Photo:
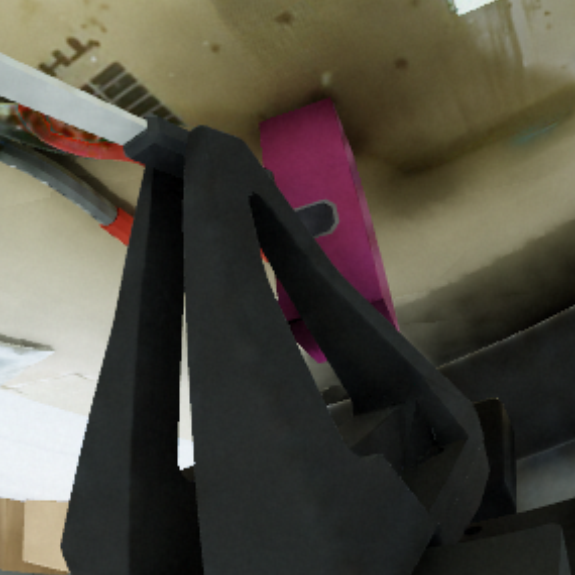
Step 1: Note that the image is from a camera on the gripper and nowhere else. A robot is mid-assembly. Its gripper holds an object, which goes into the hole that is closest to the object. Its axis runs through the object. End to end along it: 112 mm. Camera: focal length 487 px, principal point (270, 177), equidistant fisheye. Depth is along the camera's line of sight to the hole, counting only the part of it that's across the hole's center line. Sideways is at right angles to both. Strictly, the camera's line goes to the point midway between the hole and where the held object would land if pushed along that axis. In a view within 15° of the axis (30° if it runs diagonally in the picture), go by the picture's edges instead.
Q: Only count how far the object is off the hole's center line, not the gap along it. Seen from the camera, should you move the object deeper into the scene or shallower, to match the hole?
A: Deeper
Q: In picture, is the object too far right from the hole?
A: No
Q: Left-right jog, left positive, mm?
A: -6 mm
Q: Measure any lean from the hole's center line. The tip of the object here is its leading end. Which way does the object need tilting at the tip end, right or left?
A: Left
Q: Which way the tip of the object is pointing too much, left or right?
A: It points too much to the right.
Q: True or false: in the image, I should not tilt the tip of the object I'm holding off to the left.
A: False
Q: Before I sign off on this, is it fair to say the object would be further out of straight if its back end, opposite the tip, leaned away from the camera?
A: No
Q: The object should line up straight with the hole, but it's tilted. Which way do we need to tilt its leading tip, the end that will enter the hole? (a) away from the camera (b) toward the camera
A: b
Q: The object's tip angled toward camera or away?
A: away
